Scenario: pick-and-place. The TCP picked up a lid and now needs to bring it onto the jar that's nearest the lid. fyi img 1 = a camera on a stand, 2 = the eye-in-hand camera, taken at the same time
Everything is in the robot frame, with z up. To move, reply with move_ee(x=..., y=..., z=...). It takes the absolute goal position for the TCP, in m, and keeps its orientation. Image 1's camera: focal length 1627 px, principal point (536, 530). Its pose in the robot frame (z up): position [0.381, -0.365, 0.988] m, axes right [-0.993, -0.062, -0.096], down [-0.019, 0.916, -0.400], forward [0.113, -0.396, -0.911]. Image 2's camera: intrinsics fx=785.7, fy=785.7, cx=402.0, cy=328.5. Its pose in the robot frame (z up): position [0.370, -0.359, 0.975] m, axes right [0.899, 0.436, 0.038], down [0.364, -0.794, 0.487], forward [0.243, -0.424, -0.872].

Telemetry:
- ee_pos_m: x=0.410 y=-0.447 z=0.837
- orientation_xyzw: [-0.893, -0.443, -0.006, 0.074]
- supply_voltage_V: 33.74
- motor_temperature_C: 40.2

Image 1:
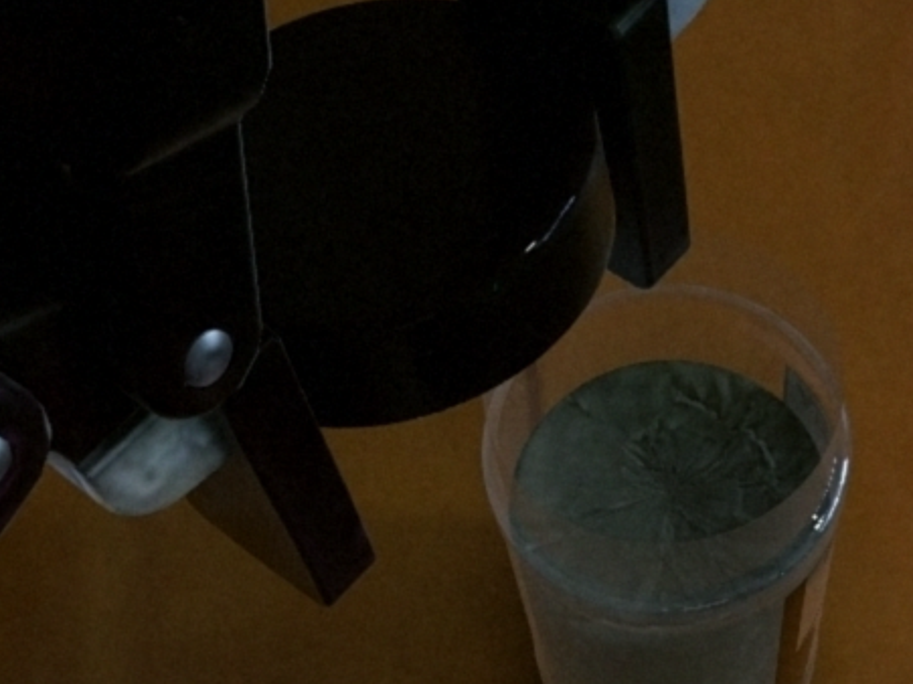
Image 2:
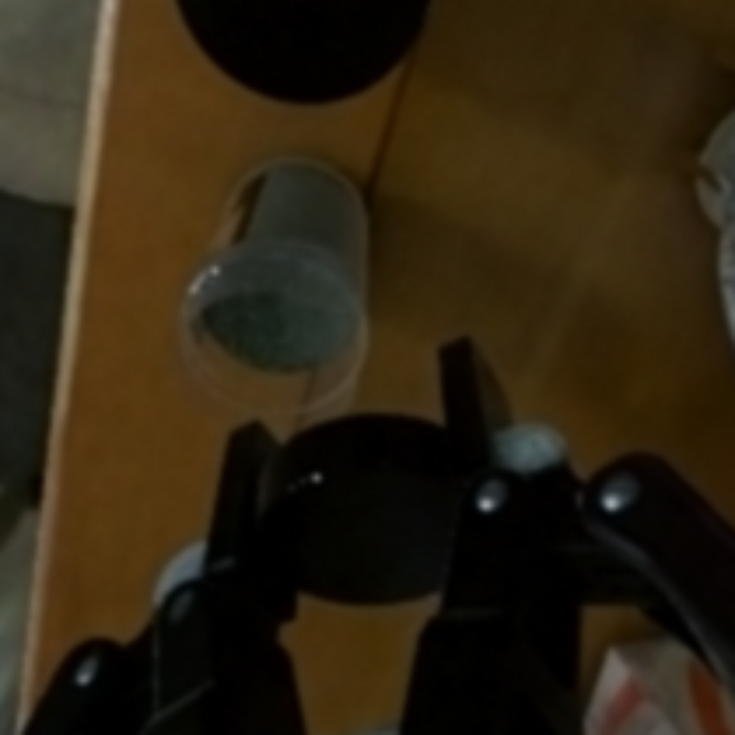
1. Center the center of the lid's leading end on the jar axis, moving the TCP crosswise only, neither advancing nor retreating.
move_ee(x=0.384, y=-0.447, z=0.837)
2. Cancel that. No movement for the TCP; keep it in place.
move_ee(x=0.410, y=-0.447, z=0.837)
